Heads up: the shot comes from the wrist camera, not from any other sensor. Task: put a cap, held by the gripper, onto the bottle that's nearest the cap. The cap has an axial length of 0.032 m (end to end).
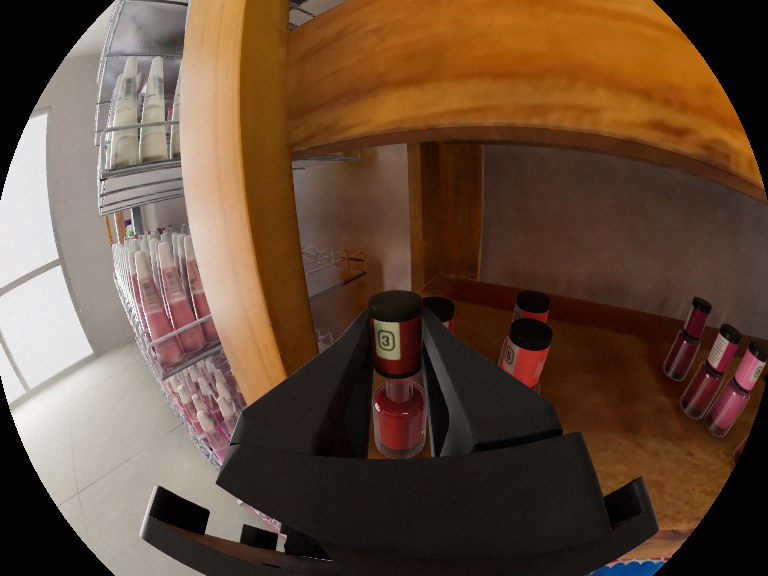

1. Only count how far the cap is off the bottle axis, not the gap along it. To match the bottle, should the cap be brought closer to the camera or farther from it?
Farther
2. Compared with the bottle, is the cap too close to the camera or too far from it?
Too close
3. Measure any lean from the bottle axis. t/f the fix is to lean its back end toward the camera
true
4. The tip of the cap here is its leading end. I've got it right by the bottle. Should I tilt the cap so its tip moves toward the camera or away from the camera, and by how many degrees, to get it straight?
Tip away from the camera, 5°
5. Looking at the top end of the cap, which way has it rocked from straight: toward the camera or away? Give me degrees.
Away from the camera, 5°
